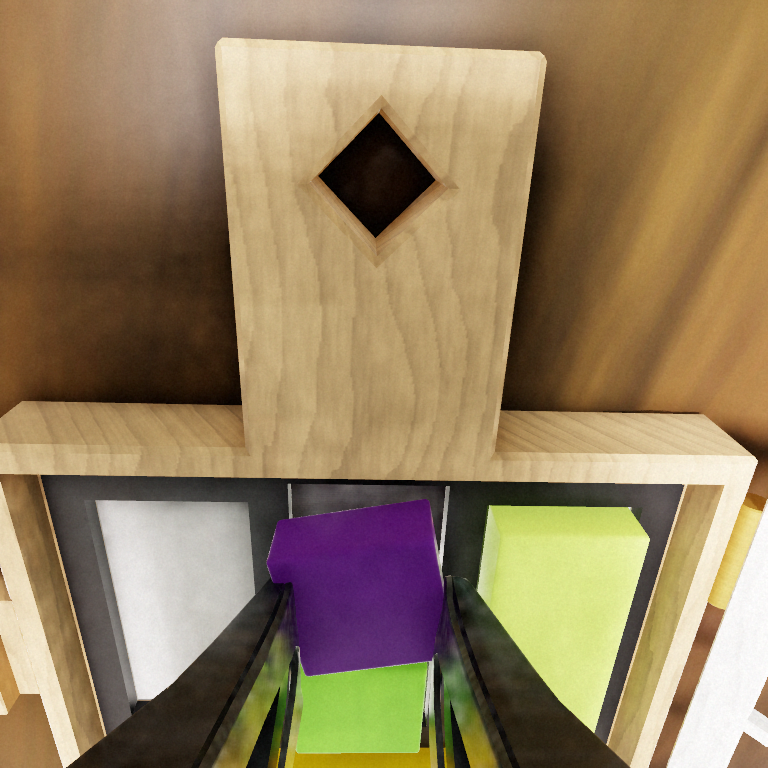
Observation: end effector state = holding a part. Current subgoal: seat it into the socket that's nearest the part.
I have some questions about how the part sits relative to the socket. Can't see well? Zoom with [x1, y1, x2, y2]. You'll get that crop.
[250, 410, 550, 710]
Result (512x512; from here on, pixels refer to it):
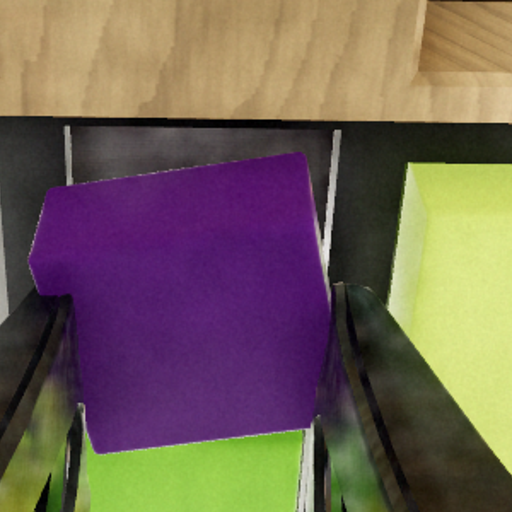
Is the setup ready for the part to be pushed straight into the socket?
No. Turn the part 12° clockwise, as seen from its back end. Then guide it straight in.
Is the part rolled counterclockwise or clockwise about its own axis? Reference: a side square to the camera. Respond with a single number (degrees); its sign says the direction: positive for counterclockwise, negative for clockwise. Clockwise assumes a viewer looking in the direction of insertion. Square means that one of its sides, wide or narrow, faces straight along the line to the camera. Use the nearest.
13
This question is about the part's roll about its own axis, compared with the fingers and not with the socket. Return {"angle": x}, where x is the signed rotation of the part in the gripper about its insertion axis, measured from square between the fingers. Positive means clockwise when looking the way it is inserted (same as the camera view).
{"angle": -12}
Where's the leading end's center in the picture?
(199, 267)
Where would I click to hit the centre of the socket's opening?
(200, 237)
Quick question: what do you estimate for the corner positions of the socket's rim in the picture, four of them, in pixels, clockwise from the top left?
(62, 125), (342, 128), (321, 337), (72, 335)
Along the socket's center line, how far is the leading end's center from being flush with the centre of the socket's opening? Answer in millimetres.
4.8 mm
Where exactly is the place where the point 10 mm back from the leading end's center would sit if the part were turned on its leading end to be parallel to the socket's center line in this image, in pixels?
(198, 338)
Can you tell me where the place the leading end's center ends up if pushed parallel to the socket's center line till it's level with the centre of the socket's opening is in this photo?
(199, 237)
